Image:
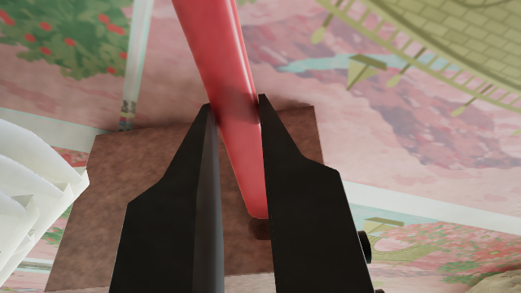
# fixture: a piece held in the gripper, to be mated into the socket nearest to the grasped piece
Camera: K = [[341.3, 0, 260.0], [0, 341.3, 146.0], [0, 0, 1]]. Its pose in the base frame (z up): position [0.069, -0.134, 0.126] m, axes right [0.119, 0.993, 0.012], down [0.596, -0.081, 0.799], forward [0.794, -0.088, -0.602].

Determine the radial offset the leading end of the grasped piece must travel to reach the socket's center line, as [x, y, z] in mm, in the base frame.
[-0.1, 1.4, 3.6]
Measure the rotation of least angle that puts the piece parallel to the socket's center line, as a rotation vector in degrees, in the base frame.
[0, 0, 1]
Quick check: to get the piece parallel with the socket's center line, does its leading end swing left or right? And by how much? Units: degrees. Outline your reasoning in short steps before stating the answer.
Leading end at [268, 216]
50 mm back along its center line: [245, 139]
If it were straight, that would be at [243, 140]
The difference has a component of 2.4 px right
At about 3.52 px/mm, that's 2.4 / 3.52 = 0.7 mm
Its rear end leans asin(0.7 / 50) = 1° that way, so its leading end points left
So: Right, 1°
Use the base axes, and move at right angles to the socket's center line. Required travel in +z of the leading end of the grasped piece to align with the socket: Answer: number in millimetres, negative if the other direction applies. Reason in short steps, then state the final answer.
Move right ≈ 0.4 mm, along [-0.04, 0.96, -0.26]
Move away from the camera ≈ -3.9 mm, along [0.01, -0.26, -0.96]
z: 0.4 × -0.26 + -3.9 × -0.96 = 3.6 mm
So: +3.6
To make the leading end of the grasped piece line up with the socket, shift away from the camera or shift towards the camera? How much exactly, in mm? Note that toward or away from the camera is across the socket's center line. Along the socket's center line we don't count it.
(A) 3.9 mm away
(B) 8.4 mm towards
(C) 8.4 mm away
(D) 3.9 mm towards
D
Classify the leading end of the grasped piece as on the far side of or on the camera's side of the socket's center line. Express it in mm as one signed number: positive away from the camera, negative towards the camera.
+3.9
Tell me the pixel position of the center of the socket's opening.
[272, 225]
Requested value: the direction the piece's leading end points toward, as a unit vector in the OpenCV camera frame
[0.15, 0.60, 0.79]
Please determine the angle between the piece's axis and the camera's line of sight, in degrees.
26°
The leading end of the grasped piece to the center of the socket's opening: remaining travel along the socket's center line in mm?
1.5 mm
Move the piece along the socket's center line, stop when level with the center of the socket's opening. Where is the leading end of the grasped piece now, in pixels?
[269, 217]
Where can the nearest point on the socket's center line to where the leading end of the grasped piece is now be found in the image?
[272, 224]
